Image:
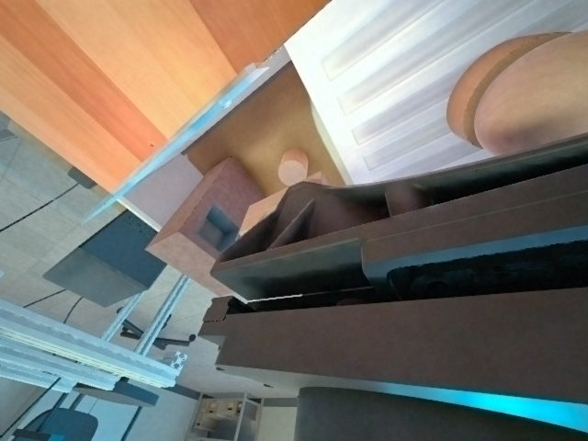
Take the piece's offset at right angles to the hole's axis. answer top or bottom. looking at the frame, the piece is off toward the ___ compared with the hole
bottom
